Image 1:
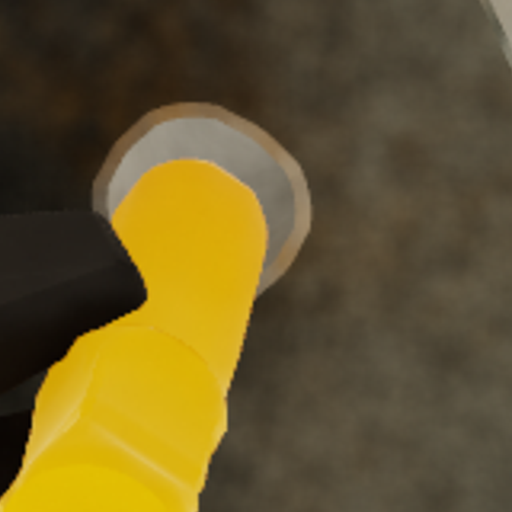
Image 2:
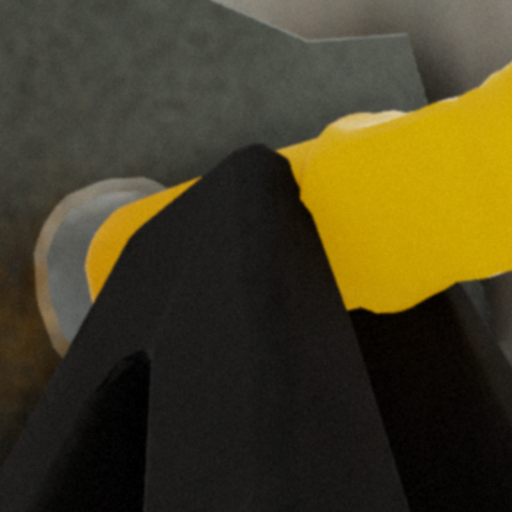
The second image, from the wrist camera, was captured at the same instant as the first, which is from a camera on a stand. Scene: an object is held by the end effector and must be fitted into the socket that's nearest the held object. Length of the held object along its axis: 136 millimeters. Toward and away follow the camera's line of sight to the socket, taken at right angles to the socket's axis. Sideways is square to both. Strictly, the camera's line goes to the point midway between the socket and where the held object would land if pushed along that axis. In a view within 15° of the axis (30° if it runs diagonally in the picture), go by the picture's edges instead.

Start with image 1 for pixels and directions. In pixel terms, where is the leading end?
[194, 217]
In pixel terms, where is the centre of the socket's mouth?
[201, 206]
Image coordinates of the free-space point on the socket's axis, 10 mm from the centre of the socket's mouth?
[175, 257]
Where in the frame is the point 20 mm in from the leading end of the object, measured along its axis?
[156, 337]
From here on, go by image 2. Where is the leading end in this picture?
[136, 275]
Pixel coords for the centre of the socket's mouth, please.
[125, 276]
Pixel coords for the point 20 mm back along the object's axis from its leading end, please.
[280, 236]
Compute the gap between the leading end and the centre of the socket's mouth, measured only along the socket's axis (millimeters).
2
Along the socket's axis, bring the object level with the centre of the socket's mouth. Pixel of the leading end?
[126, 278]
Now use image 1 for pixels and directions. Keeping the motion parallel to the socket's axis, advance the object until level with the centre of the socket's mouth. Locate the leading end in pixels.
[199, 208]
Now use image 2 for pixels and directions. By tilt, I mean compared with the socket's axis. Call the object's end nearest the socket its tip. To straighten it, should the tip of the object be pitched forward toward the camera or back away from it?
The tip should be pitched back away from the camera.
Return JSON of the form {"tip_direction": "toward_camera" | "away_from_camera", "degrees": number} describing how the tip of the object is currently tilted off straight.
{"tip_direction": "toward_camera", "degrees": 4}
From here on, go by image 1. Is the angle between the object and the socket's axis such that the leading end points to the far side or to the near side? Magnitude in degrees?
1° to the near side
